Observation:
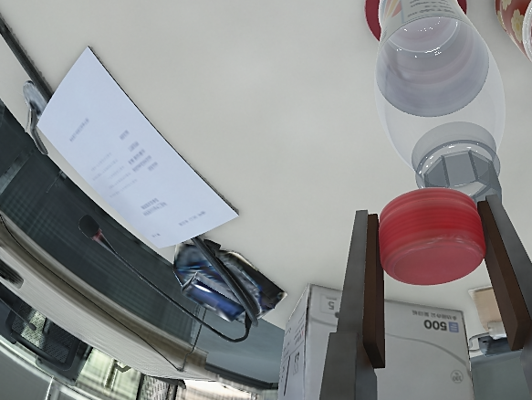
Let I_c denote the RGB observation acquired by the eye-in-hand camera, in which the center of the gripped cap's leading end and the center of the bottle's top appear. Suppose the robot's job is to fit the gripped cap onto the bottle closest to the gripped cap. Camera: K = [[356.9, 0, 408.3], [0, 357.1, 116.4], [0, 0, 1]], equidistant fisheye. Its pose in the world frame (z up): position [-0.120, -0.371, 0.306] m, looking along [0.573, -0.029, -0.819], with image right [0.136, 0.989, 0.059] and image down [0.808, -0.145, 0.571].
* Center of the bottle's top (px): x=466, y=206
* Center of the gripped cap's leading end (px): x=428, y=217
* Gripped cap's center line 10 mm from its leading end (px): x=431, y=243
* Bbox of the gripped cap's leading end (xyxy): [379, 186, 476, 243]
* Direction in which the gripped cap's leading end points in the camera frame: [-0.07, -0.62, 0.78]
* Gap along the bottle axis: 5.1 mm
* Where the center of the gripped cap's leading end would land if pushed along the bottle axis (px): x=426, y=206
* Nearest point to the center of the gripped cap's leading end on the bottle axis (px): x=468, y=217
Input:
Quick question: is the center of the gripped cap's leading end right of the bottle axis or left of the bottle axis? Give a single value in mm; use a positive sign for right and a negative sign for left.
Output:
-13.0
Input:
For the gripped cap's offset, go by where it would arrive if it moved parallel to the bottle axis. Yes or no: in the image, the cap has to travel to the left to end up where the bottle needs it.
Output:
No
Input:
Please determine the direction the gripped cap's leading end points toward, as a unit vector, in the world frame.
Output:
[-0.07, 0.00, -1.00]
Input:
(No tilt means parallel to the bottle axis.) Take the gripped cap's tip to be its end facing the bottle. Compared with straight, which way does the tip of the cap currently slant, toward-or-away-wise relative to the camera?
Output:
Toward the camera
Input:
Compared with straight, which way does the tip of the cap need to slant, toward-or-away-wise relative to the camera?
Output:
Away from the camera
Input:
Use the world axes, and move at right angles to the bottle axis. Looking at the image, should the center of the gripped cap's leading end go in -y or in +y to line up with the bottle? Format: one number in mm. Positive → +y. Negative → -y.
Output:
13.1
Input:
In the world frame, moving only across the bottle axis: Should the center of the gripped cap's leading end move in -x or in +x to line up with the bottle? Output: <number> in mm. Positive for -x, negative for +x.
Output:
-3.1
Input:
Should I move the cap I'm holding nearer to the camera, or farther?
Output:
I should move it farther.
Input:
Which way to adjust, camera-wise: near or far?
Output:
Far.
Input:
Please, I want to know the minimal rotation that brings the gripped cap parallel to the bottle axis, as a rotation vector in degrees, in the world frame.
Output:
[0, -4, 0]
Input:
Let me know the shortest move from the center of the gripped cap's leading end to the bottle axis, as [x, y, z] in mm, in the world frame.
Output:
[3.1, 13.1, 0.0]
